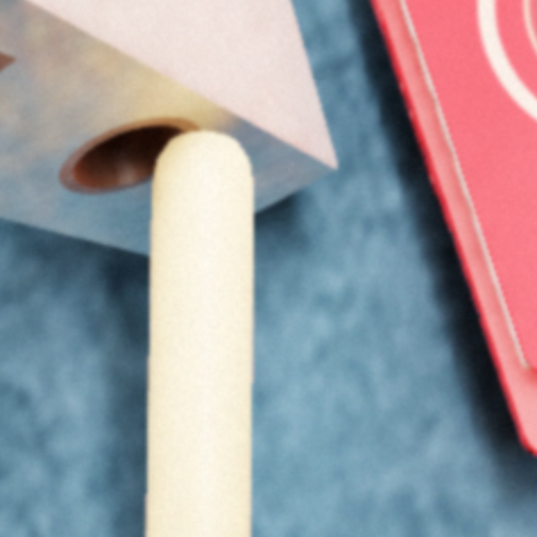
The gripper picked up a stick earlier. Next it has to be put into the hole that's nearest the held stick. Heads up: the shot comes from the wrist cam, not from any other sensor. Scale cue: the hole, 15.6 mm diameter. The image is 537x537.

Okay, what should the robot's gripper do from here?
Swing the stick's tail end 18 deg to the right, pivoting on its leading end. Move the stick 9.8 mm to the left. Then push it straight in.
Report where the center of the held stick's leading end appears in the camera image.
(203, 137)
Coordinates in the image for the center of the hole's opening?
(130, 157)
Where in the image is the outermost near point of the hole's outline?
(120, 133)
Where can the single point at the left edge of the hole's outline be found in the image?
(73, 178)
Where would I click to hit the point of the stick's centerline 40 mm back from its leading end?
(199, 453)
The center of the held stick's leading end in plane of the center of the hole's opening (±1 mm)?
Yes
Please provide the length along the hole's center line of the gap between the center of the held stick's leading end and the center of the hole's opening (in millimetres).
0.8 mm
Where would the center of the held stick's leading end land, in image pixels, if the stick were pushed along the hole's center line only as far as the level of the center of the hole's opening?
(201, 131)
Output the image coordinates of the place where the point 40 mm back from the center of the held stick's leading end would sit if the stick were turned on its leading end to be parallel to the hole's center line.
(293, 438)
